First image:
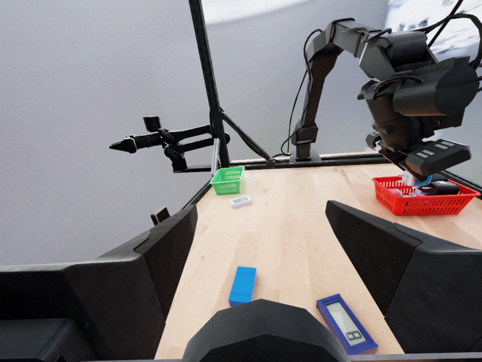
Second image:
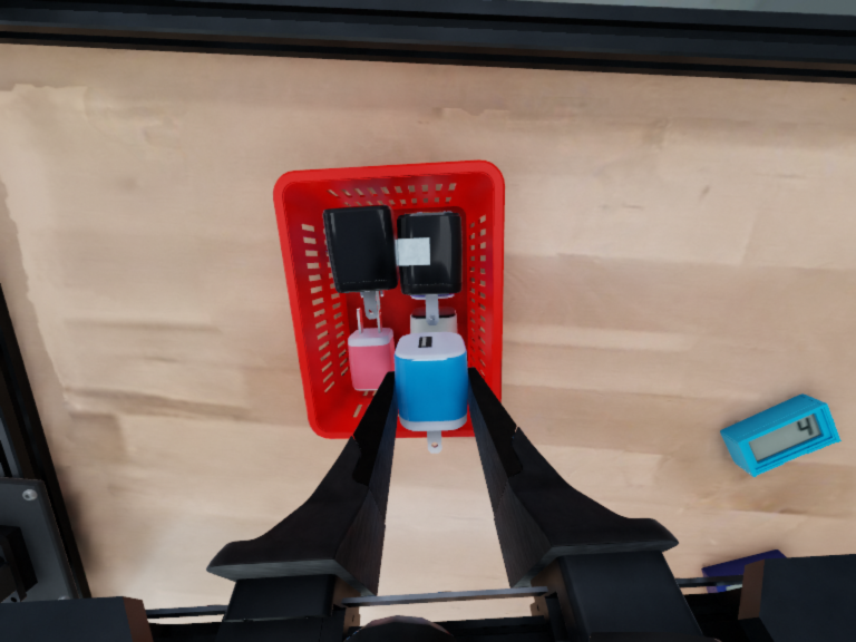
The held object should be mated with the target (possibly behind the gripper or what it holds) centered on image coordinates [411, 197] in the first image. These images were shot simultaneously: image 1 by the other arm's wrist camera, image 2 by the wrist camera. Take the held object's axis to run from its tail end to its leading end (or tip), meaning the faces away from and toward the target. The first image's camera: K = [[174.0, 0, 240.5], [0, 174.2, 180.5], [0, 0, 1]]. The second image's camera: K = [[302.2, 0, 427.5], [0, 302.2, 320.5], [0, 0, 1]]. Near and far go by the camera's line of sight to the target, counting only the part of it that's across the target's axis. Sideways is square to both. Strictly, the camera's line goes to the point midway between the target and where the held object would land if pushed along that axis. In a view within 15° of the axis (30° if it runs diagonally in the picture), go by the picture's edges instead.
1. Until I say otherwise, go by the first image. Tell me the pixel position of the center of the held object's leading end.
x=414, y=184
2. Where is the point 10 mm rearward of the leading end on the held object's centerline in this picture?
x=415, y=179
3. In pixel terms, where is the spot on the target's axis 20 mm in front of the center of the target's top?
x=413, y=189
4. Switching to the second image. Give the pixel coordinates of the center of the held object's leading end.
x=432, y=363
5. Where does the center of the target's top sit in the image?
x=434, y=342
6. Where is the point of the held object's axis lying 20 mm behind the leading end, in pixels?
x=431, y=383
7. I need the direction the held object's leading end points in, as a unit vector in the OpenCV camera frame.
[0.02, -0.30, 0.95]
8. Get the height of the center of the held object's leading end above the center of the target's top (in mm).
33.4
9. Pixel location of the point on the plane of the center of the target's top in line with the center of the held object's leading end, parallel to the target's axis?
x=433, y=342
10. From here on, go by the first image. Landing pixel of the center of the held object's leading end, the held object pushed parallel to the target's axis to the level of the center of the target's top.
x=411, y=197
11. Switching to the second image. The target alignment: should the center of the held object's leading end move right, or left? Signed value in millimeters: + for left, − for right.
-0.3
